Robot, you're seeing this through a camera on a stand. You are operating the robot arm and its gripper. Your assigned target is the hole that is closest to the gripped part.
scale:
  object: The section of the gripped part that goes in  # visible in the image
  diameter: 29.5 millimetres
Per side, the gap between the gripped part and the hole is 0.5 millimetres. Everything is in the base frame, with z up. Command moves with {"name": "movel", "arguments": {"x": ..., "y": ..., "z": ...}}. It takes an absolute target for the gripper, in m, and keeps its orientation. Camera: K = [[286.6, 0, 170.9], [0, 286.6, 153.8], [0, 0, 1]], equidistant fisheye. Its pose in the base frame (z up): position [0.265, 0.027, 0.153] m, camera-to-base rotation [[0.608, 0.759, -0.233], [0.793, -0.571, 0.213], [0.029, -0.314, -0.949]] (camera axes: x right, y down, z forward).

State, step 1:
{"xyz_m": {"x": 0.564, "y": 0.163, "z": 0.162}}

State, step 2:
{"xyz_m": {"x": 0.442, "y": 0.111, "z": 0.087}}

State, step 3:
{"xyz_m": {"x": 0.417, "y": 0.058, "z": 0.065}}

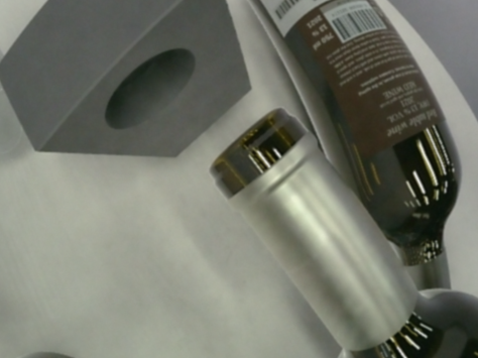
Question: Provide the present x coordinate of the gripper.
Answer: 0.417
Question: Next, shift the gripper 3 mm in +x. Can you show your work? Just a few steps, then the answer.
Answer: Now at {"x": 0.417, "y": 0.058, "z": 0.065}
Move by {"x": 0.003, "y": 0.000, "z": 0.000}
x: 0.417 + 0.003 = 0.420
y: 0.058 + 0.000 = 0.058
z: 0.065 + 0.000 = 0.065
Final answer: {"name": "movel", "arguments": {"x": 0.420, "y": 0.058, "z": 0.065}}
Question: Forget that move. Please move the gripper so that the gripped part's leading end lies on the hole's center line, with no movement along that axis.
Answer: {"name": "movel", "arguments": {"x": 0.417, "y": 0.046, "z": 0.067}}
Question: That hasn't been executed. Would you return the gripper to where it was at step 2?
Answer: {"name": "movel", "arguments": {"x": 0.442, "y": 0.111, "z": 0.087}}
